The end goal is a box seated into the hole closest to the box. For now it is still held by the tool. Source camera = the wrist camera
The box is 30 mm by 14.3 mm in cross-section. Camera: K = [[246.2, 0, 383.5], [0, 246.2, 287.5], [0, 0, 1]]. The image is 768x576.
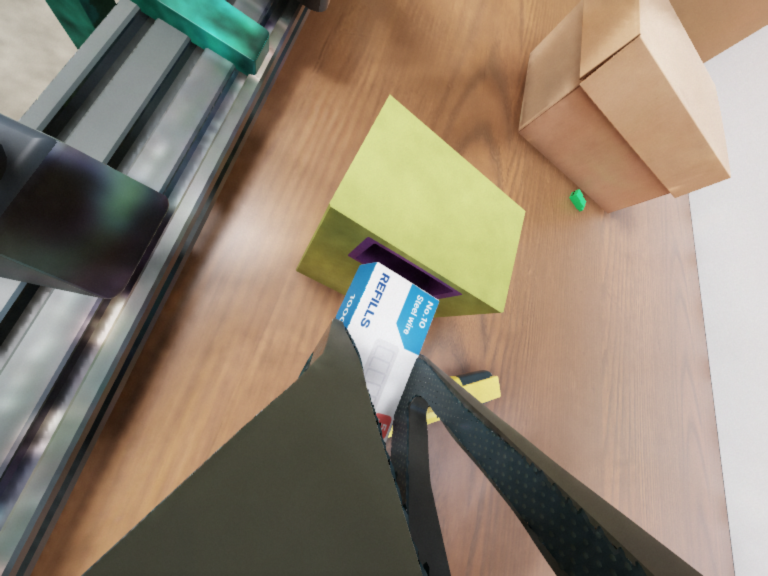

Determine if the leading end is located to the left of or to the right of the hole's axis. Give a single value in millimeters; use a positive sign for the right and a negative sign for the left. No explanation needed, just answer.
0.1
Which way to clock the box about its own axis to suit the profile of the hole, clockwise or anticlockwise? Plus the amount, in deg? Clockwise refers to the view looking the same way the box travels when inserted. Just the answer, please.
anticlockwise, 8°
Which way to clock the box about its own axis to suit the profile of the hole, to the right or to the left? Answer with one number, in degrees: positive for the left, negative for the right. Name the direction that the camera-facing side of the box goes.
8
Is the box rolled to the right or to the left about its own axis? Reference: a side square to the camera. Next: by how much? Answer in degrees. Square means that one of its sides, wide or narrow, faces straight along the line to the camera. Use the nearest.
right, 31°
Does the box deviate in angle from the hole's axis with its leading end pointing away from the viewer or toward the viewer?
toward
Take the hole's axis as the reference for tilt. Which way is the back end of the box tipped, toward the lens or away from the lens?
Away from the lens
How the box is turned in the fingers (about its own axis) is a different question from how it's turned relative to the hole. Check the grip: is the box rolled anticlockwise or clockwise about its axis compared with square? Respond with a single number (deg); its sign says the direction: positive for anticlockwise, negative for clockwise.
-9
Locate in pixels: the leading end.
(400, 282)
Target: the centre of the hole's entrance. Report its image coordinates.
(403, 274)
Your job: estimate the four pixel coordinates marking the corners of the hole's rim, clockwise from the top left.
(355, 258), (374, 242), (454, 291), (424, 297)
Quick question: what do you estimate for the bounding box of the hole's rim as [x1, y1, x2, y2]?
[355, 242, 454, 297]
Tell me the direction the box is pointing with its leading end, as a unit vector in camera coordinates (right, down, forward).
[0.39, -0.89, 0.22]
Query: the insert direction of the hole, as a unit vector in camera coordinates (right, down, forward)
[0.35, -0.88, 0.32]
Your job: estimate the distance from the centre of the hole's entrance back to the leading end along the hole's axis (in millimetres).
3.7 mm
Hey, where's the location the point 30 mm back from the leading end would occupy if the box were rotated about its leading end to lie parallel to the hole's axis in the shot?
(370, 361)
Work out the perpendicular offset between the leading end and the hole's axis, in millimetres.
0.3 mm
